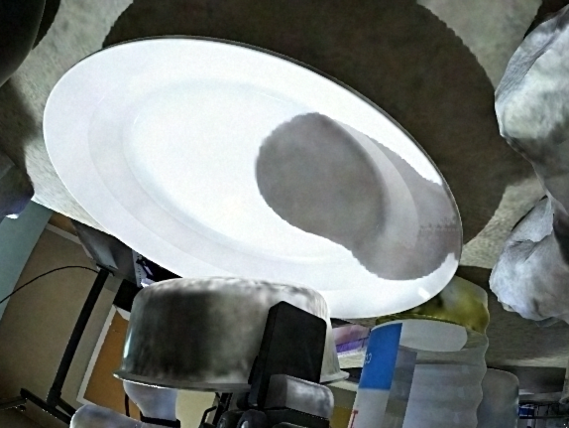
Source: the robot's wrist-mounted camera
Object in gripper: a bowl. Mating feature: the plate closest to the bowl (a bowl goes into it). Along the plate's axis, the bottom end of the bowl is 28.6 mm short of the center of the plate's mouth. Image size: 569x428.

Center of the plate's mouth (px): (228, 239)
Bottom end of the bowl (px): (229, 294)
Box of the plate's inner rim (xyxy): [45, 44, 454, 314]
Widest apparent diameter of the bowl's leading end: 172 px
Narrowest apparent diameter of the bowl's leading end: 33 px
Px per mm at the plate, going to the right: 1.9
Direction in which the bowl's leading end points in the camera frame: [-0.02, -0.94, 0.34]
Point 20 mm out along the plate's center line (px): (215, 272)
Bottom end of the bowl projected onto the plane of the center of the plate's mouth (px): (247, 244)
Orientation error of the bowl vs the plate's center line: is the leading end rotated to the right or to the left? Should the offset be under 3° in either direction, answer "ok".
Left
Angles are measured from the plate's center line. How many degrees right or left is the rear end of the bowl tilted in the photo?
19° right.
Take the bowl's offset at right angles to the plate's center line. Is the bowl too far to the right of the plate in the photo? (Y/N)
Y
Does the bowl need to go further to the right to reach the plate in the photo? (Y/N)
N
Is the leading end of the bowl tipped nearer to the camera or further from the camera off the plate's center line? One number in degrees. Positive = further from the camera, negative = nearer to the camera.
-3
